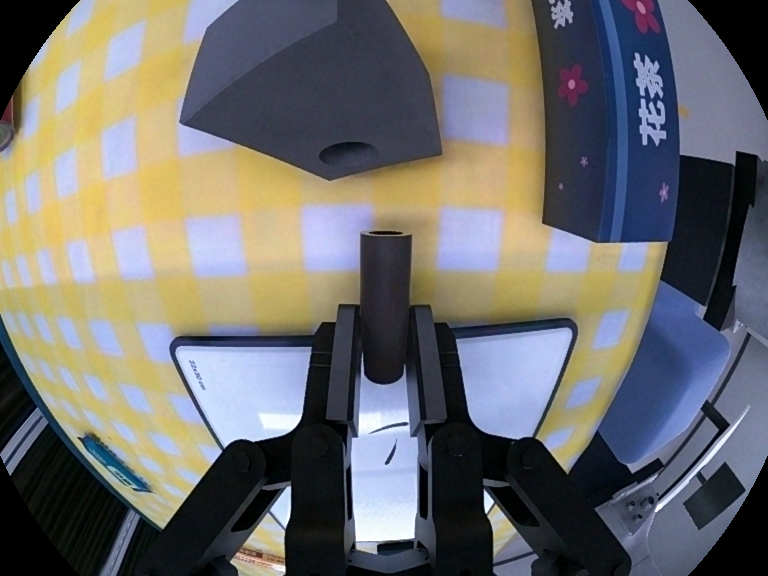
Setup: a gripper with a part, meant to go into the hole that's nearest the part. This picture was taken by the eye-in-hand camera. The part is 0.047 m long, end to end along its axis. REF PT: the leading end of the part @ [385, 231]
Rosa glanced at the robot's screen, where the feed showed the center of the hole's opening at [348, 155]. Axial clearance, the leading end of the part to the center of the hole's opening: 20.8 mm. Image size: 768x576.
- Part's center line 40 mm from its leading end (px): [384, 355]
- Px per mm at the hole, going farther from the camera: 1.5
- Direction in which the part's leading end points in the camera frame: [0.01, -0.96, -0.27]
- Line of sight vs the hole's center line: 65 degrees
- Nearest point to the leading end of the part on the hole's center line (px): [352, 228]
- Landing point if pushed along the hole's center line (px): [381, 165]
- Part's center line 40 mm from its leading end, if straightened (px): [395, 367]
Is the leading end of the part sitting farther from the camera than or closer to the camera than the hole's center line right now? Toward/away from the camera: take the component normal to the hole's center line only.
Farther
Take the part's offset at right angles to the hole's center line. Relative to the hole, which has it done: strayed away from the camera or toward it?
away
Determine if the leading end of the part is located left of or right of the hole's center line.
Right
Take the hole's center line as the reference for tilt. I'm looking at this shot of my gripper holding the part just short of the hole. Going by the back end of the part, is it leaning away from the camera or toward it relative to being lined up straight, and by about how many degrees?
Away from the camera, 14°
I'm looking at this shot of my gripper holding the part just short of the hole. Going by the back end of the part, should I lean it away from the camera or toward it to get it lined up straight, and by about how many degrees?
Toward the camera, 14°
